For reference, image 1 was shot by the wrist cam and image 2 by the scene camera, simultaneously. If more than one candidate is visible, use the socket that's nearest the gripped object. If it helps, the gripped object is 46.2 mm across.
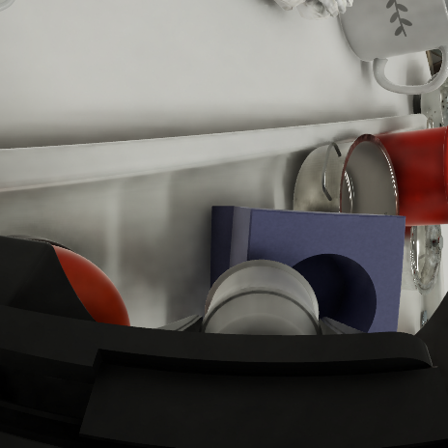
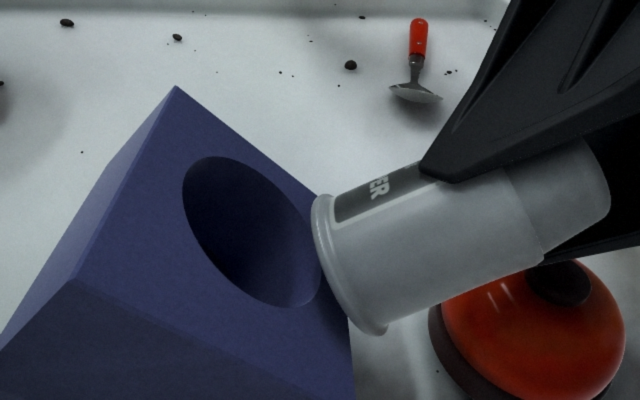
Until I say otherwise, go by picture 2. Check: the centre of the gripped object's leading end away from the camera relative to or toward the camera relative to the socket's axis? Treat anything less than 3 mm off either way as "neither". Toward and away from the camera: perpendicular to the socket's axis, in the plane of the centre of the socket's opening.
away
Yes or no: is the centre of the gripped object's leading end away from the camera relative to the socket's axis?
yes
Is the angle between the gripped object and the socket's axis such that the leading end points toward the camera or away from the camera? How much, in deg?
toward, 7°
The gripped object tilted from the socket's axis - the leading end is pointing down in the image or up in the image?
up
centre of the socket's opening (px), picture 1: [325, 308]
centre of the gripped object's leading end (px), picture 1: [261, 313]
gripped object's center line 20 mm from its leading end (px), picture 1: [261, 324]
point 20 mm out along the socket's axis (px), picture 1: [342, 318]
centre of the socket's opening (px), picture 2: [259, 226]
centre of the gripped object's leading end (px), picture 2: [347, 264]
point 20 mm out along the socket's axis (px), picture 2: [308, 185]
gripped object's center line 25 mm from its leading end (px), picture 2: [422, 232]
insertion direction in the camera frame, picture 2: [-0.71, 0.57, 0.41]
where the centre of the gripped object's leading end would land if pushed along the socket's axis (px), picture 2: [332, 275]
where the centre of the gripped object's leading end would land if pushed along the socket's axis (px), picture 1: [258, 309]
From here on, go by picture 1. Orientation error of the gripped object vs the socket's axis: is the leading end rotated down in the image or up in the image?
down
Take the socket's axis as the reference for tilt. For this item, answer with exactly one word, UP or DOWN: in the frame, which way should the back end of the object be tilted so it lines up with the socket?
DOWN
